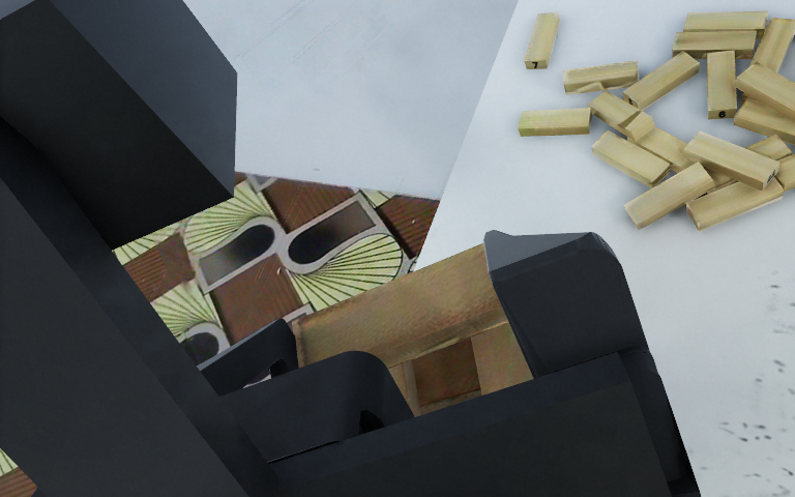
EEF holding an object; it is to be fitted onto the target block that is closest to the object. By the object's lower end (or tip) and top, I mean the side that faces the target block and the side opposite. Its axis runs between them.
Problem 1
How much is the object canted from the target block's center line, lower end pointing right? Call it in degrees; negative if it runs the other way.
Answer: 0
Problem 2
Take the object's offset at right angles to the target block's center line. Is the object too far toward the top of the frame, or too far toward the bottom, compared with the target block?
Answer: Too far toward the bottom
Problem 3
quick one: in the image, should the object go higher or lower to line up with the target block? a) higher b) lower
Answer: a
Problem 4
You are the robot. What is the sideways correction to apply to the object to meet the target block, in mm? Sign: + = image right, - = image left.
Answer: -2 mm
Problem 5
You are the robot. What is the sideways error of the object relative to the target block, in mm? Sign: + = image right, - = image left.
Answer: +2 mm
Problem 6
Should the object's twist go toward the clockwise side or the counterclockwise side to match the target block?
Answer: clockwise
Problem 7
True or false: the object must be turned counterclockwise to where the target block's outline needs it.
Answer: False
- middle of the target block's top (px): [448, 367]
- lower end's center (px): [409, 326]
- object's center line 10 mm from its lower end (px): [398, 314]
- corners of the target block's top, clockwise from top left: [410, 349], [476, 330], [488, 386], [419, 405]
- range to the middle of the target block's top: 24.3 cm
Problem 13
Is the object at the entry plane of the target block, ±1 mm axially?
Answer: no
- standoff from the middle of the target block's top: 46 mm
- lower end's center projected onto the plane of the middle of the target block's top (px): [452, 372]
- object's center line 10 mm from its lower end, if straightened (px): [398, 314]
